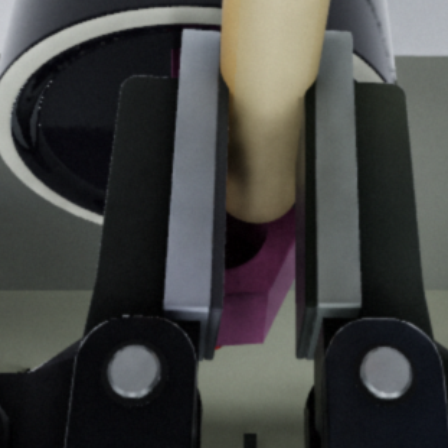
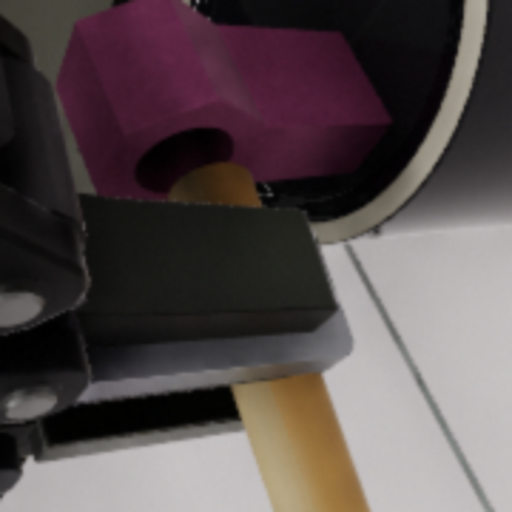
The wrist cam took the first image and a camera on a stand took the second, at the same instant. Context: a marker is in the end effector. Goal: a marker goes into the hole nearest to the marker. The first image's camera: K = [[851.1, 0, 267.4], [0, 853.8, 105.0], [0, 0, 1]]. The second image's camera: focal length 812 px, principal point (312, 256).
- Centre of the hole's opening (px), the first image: (219, 224)
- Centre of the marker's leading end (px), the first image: (256, 184)
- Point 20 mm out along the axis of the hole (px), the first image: (219, 152)
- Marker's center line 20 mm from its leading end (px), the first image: (263, 120)
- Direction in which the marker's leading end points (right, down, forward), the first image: [-0.06, 0.52, 0.86]
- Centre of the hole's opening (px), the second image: (185, 161)
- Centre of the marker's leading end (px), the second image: (210, 189)
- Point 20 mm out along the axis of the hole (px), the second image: (238, 280)
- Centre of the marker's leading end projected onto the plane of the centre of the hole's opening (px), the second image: (207, 184)
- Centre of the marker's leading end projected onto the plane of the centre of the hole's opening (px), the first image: (256, 187)

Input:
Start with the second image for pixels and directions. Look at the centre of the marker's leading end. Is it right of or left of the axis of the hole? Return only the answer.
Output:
Right

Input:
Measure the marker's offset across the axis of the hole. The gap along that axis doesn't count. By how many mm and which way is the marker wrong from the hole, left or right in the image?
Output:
2 mm right

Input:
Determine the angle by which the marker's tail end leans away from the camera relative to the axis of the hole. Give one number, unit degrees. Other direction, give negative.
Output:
-3.0

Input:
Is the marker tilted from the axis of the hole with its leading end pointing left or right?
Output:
Right

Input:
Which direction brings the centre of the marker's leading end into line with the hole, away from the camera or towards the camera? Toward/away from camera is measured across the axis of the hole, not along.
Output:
Towards

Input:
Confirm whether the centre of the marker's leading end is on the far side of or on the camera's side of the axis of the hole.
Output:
Far side
